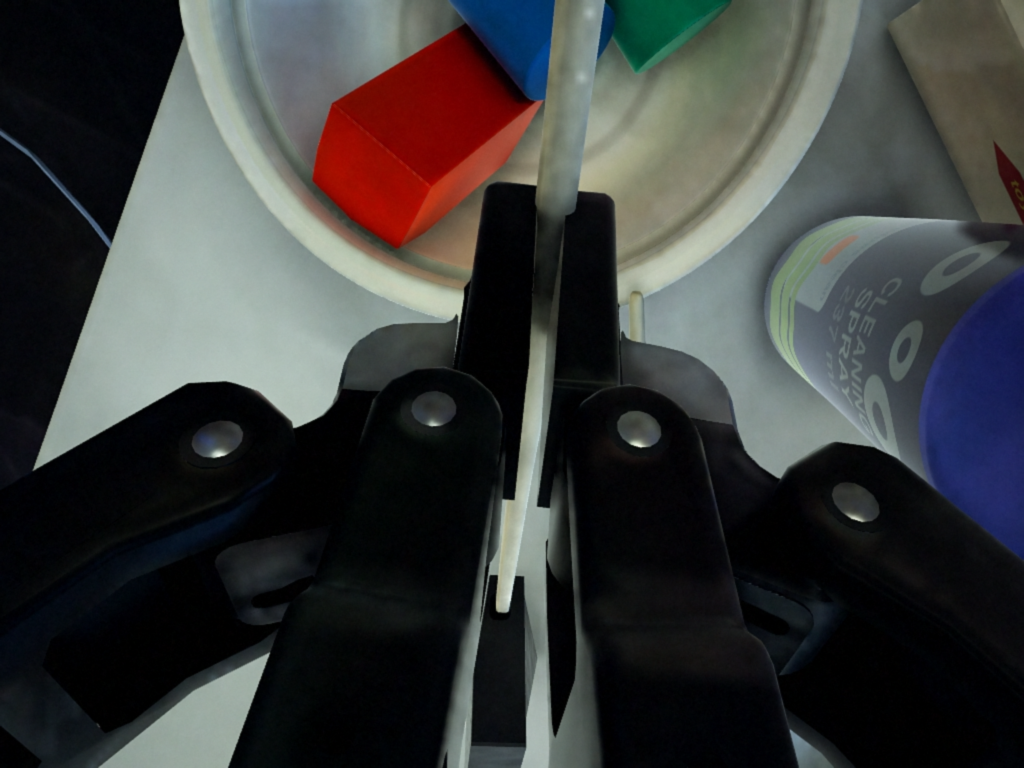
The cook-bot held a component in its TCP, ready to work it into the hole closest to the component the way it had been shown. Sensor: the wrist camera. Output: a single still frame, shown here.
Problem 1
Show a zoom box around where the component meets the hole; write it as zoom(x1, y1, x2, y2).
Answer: zoom(460, 530, 580, 650)
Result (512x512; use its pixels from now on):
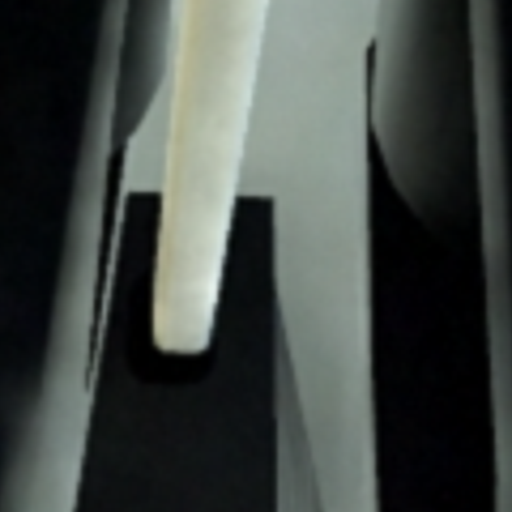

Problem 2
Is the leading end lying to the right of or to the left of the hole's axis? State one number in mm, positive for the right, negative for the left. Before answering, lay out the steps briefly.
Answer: Leading end at (182, 308), hole at (172, 327)
Gap along the axis ≈ 3.3 mm
Pushed straight in, it lands at (178, 334)
Its miss has a component of 6.7 px to the right
Scale that way ≈ 17.22 px/mm
Offset = 6.7 / 17.22 = 0.4 mm
So: 0.4

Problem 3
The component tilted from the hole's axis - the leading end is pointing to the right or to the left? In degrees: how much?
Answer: right, 1°

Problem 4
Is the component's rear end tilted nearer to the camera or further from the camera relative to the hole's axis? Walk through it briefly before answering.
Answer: If it were straight, the component would be seen about 27° from end-on
It's seen about 23° from end-on
Its rear end leans 27 - 23 = 4° nearer to the camera, so its leading end points further from the camera
So: nearer

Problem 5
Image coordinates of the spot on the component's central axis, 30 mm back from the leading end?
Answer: (212, 63)

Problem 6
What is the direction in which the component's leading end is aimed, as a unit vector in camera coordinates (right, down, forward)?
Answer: [-0.06, 0.63, 0.78]

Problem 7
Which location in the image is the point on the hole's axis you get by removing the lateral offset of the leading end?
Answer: (176, 300)

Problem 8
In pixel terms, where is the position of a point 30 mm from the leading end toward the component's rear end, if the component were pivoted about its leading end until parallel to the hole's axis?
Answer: (225, 29)
